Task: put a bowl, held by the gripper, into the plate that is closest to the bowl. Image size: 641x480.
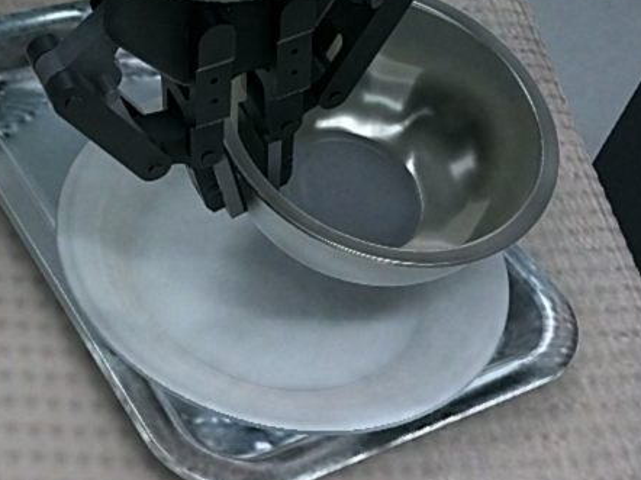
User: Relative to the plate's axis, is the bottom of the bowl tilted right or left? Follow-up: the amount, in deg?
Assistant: Left, 3 degrees

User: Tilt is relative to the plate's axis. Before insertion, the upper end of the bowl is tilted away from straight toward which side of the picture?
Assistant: Right

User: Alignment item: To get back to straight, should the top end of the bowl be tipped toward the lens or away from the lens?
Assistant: The top end should be tipped 8° away from the lens.

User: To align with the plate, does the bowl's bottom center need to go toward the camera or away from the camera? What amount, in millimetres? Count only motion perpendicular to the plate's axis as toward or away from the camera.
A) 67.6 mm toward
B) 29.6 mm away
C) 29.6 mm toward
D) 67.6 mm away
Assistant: C

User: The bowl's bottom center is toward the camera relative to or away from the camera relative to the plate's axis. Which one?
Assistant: Away
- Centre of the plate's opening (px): x=291, y=239
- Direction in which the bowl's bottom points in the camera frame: [-0.22, 0.49, 0.84]
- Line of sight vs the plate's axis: 45 degrees
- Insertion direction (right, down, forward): [-0.21, 0.61, 0.76]
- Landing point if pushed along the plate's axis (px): x=344, y=204
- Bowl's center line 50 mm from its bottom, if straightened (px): x=383, y=101
